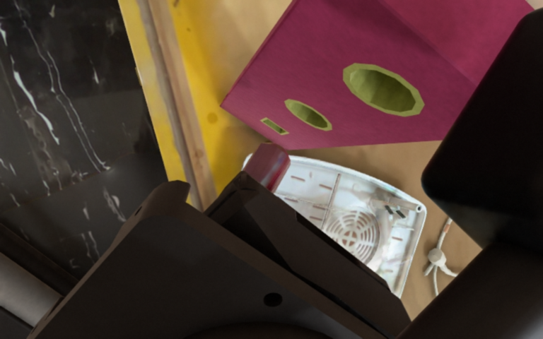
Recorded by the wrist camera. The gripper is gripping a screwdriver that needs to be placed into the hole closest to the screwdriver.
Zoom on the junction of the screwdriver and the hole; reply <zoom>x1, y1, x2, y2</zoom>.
<zoom>220, 50, 360, 190</zoom>
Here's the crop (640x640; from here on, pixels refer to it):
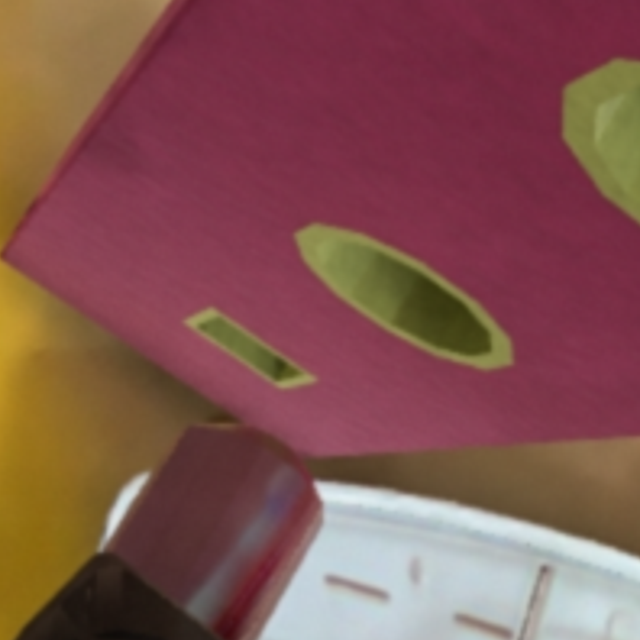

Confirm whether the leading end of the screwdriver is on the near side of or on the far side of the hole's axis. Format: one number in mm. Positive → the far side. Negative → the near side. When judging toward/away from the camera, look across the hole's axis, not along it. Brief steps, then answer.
Leading end at [263, 454], hole at [403, 299]
Gap along the axis ≈ 27.2 mm
Pushed straight in, it lands at [377, 268]
Its miss has a component of 12.8 px to the near side
Scale that way ≈ 2.4 px/mm
Offset = 12.8 / 2.4 = 5.3 mm
Answer: -5.3

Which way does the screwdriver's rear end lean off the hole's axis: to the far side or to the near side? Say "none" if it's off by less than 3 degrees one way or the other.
near side

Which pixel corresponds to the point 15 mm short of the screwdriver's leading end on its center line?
[204, 553]

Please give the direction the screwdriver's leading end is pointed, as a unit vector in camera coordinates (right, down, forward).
[0.47, -0.80, 0.37]

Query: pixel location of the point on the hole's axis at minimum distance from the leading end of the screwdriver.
[293, 480]
